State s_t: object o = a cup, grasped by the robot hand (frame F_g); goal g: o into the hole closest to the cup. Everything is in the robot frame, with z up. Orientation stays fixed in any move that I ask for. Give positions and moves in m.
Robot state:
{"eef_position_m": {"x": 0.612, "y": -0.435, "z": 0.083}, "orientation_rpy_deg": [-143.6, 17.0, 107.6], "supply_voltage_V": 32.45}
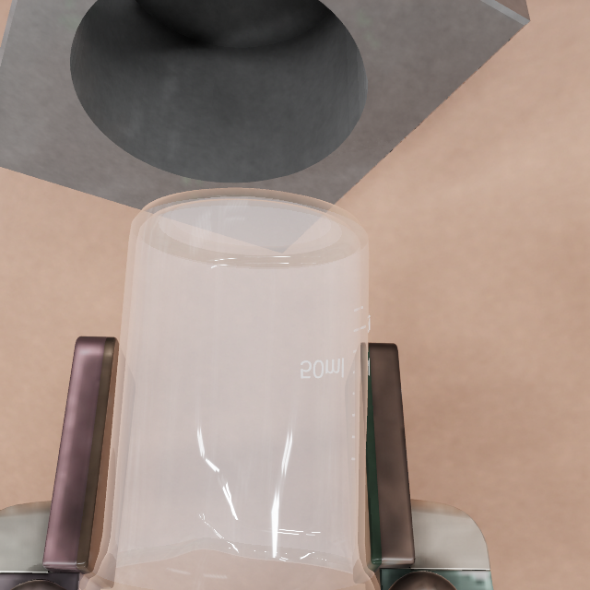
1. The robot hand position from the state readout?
{"x": 0.612, "y": -0.435, "z": 0.083}
